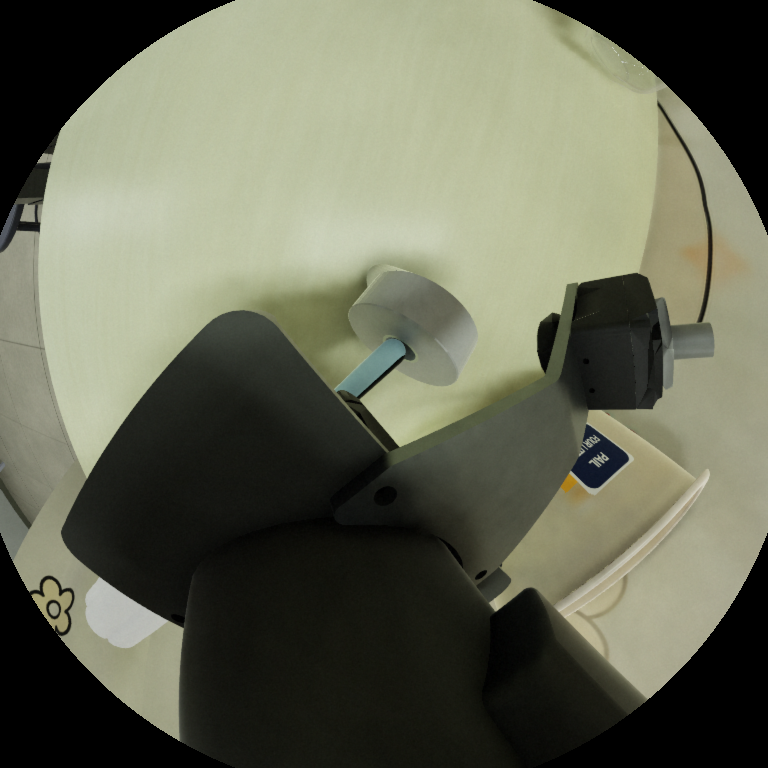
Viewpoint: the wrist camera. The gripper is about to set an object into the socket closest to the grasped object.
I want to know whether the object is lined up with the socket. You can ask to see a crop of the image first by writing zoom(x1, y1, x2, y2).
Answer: zoom(310, 280, 450, 420)
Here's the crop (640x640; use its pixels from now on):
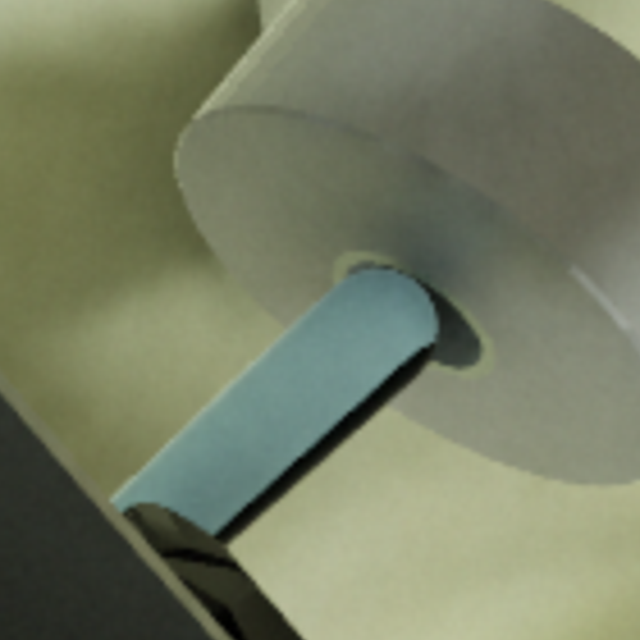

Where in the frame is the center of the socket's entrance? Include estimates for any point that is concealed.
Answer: [412, 316]

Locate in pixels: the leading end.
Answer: [418, 292]

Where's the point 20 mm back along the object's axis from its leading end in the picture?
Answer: [286, 408]

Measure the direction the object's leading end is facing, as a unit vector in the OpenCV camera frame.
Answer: [0.71, -0.65, 0.27]

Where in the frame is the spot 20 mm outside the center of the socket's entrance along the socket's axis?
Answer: [319, 453]

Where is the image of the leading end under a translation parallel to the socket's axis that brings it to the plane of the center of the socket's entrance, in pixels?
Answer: [423, 284]

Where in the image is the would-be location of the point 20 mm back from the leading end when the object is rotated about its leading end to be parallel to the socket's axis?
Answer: [318, 437]

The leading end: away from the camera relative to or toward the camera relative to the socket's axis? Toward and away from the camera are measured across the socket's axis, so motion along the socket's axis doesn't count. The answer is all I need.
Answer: Toward

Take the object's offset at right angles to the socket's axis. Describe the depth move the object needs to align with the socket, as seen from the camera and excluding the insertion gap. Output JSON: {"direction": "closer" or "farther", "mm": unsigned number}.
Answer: {"direction": "farther", "mm": 9.7}

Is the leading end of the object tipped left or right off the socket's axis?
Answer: Right

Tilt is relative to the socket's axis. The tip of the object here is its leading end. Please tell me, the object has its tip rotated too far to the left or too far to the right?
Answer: Too far to the right.
